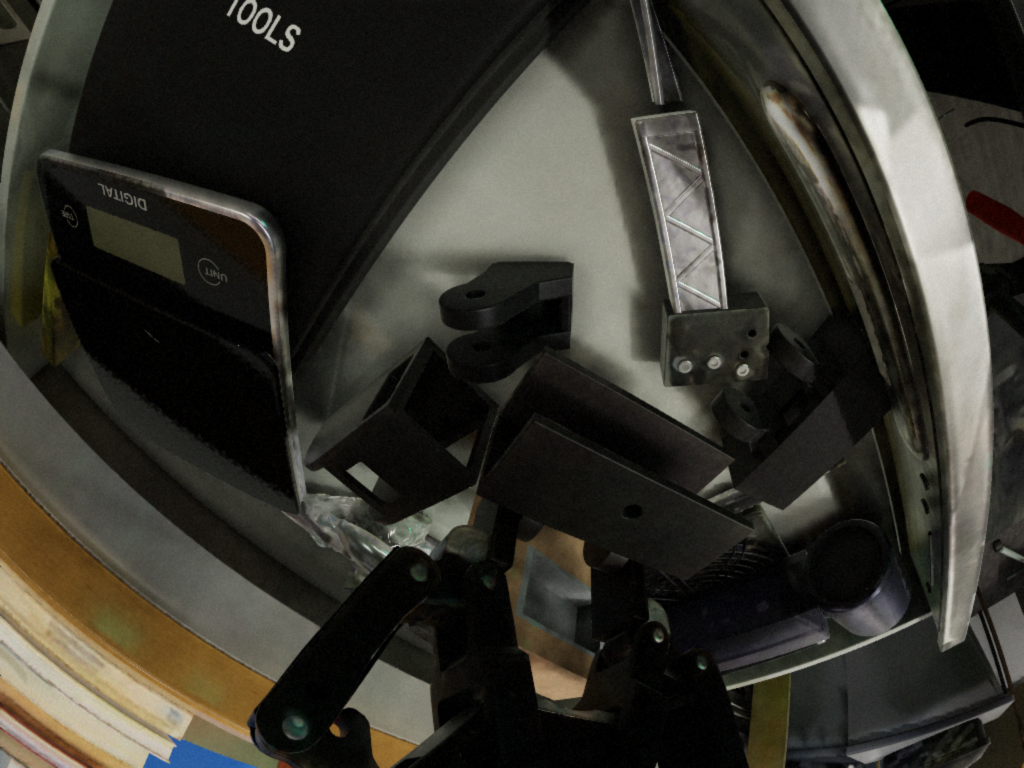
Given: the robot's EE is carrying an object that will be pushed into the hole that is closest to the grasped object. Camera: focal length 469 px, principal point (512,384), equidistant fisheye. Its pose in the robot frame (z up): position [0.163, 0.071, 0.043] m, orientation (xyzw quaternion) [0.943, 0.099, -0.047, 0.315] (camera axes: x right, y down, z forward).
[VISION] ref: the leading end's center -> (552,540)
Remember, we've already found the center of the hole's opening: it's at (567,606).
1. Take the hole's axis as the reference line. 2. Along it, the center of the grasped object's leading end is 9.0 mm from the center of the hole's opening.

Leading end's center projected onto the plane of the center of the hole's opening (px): (532,548)
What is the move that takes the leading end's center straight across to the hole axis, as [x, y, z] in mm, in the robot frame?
[17.5, -13.4, 14.2]
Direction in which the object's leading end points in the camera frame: [-0.47, 0.67, 0.57]
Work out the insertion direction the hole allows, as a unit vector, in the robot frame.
[-0.61, -0.79, 0.00]
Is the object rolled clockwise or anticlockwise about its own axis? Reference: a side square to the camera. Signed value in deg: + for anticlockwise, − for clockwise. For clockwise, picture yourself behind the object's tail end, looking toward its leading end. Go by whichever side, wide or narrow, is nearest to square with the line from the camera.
+34.8
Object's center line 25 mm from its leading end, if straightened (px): (611,515)
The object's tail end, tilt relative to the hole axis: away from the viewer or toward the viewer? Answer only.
Toward
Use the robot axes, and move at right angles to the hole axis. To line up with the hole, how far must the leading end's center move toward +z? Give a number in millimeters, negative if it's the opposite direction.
+14.2
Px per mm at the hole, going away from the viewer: 1.6
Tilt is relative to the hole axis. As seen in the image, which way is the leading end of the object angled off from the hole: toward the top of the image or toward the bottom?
bottom
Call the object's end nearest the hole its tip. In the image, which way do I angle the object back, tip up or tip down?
Tip up
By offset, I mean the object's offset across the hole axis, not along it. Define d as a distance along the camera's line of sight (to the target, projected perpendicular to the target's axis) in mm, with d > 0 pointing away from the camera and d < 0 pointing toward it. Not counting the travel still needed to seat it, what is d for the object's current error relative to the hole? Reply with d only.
-8.3
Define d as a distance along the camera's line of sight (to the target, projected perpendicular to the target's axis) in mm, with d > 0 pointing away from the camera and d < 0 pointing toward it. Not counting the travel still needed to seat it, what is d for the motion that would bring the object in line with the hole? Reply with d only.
8.3
